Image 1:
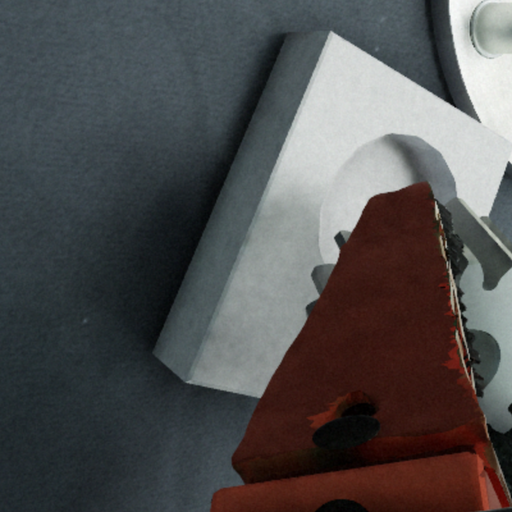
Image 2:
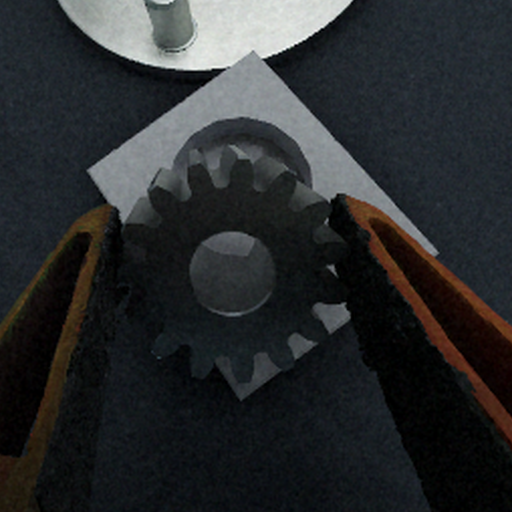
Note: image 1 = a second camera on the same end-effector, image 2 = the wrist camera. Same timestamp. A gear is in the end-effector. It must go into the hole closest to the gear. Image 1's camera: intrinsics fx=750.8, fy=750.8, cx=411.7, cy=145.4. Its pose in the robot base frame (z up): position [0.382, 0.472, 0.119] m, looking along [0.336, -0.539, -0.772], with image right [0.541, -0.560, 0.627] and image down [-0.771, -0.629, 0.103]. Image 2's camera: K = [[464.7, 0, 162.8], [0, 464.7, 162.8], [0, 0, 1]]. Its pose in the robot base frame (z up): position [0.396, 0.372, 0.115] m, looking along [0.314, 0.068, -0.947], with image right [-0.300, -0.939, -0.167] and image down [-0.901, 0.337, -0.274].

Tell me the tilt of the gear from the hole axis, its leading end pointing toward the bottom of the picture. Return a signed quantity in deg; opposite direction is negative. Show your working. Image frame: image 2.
Leading end at (221, 235)
20 mm back along its center line: (229, 263)
If it were straight, that would be at (216, 222)
The difference has a component of 40.6 px toward the bottom of the picture
At about 5.26 px/mm, that's 40.6 / 5.26 = 7.7 mm
Its tail end leans asin(7.7 / 20) = 23° that way, so its leading end points toward the top of the picture
Answer: -23
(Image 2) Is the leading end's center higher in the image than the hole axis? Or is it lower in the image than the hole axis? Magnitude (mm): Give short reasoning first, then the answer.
Leading end at (221, 235), hole at (238, 183)
Gap along the axis ≈ 30.1 mm
Pushed straight in, it lands at (226, 248)
Its miss has a component of 64.3 px toward the bottom of the picture
Scale that way ≈ 3.31 px/mm
Offset = 64.3 / 3.31 = 19.4 mm
Answer: Lower, 19.4 mm
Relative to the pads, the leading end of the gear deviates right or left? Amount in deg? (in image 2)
0 degrees
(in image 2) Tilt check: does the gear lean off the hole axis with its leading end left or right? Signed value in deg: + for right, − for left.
-6
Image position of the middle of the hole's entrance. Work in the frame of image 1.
(393, 220)
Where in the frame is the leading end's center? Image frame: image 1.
(408, 286)
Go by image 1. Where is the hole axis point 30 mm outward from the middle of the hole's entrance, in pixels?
(477, 245)
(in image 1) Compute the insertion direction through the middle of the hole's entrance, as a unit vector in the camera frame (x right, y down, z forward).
[-0.63, -0.10, 0.77]
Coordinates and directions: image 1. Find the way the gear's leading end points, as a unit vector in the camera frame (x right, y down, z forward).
[-0.35, -0.39, 0.85]
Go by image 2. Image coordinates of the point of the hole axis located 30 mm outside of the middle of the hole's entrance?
(237, 155)
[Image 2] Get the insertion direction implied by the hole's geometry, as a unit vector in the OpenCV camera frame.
[0.17, 0.27, 0.95]
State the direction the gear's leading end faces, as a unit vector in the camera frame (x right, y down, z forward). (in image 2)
[0.05, -0.11, 0.99]
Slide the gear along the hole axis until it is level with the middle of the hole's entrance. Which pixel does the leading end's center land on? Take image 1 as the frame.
(328, 254)
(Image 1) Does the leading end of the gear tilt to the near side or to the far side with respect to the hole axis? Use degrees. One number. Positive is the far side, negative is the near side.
10
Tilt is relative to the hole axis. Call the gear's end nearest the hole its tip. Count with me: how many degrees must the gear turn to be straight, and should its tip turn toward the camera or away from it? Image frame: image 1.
10 degrees, toward the camera.
